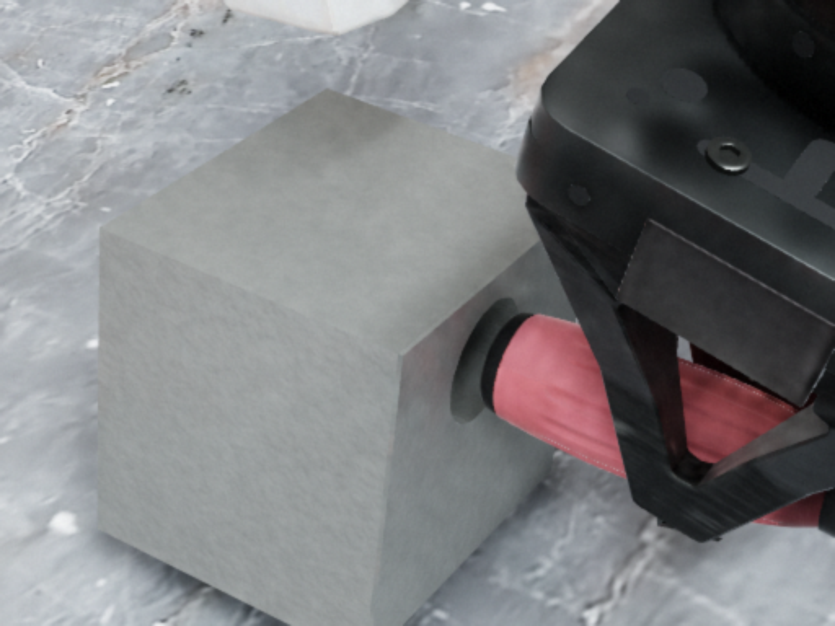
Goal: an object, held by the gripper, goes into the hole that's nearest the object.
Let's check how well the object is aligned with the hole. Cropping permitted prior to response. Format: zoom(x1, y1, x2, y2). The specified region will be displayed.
zoom(400, 160, 780, 540)
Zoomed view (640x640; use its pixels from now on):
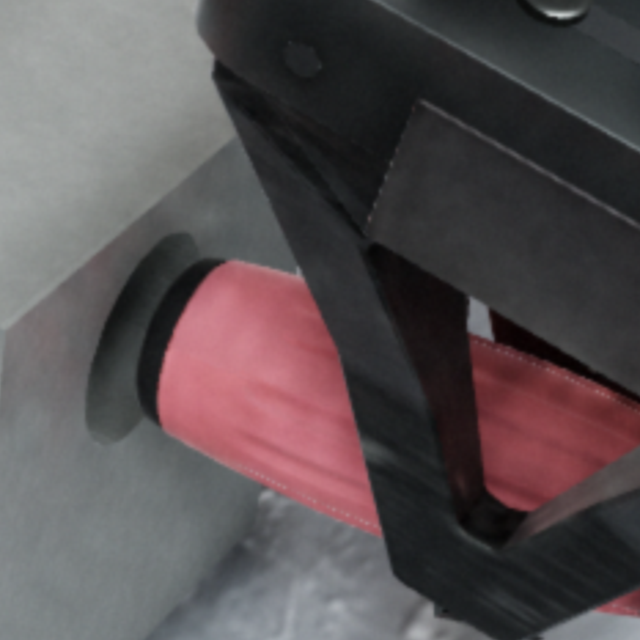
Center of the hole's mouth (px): (144, 339)
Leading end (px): (165, 332)
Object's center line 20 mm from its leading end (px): (336, 399)
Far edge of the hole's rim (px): (180, 354)
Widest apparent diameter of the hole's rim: 229 px
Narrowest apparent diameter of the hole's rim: 80 px
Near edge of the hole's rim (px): (105, 323)
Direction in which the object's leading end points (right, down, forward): [-0.86, -0.34, 0.39]
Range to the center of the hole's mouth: 34.5 cm
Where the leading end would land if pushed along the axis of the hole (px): (145, 324)
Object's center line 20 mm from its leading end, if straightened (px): (335, 402)

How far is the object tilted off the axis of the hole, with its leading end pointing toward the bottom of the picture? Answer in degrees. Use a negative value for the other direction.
1

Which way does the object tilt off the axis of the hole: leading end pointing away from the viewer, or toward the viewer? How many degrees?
0°

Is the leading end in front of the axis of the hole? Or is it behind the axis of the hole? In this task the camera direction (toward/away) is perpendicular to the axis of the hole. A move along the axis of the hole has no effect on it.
In front

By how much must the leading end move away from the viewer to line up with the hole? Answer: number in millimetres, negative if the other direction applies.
1
